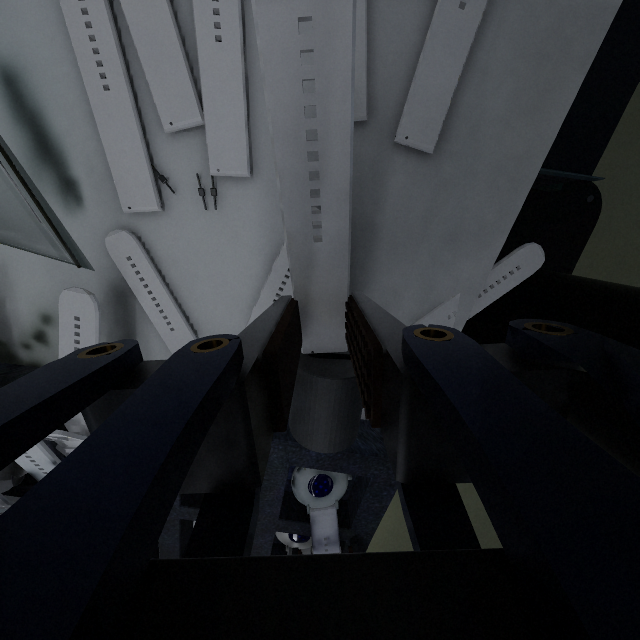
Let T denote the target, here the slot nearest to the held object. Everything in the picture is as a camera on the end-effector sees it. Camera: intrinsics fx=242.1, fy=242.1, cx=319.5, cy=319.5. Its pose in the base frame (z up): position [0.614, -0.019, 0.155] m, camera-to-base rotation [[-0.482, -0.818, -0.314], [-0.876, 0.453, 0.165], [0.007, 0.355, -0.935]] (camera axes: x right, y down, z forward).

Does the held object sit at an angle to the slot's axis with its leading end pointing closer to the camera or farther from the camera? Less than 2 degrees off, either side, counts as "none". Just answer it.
farther

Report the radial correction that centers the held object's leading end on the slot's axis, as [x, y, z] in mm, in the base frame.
[-2.0, -3.1, -0.9]

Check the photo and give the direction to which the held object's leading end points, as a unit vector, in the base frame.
[-0.85, 0.41, -0.33]

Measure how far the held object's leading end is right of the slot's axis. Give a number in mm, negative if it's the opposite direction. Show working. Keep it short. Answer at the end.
Leading end at x=324, y=351, slot at x=331, y=356
Gap along the axis ≈ 2.8 mm
Pushed straight in, it lands at x=324, y=356
Its miss has a component of 7.5 px left
Scale that way ≈ 2.08 px/mm
Offset = 7.5 / 2.08 = 3.6 mm
So: -3.6

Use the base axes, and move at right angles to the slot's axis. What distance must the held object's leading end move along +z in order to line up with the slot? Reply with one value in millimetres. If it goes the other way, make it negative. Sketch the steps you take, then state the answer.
Move right ≈ 3.6 mm, along [-0.55, -0.83, 0.09]
Move farther from the camera ≈ 1.2 mm, along [-0.05, -0.08, -1.00]
z: 3.6 × 0.09 + 1.2 × -1.0 = -0.9 mm
So: -0.9
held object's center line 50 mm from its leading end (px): x=318, y=251
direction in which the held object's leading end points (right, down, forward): [0.05, 0.76, 0.65]
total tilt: 21 degrees
